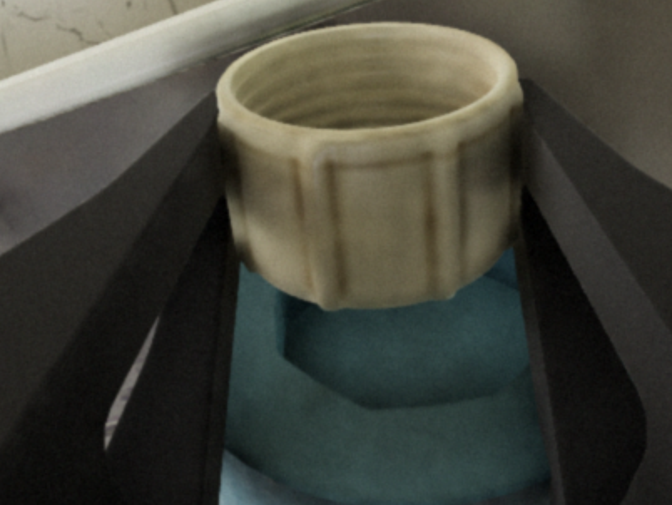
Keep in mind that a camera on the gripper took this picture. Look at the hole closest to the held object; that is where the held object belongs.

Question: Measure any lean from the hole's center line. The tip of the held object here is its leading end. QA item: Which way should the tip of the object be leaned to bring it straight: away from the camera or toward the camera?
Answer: The tip should be leaned 7° away from the camera.
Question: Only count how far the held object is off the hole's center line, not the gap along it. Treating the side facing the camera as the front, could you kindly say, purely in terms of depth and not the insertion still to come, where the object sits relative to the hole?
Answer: In front of it
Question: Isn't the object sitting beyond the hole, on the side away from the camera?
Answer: No
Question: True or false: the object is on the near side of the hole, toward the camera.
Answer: True
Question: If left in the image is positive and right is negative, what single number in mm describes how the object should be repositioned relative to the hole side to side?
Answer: -5 mm
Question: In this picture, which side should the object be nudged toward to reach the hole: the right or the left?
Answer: It should be nudged toward the right.
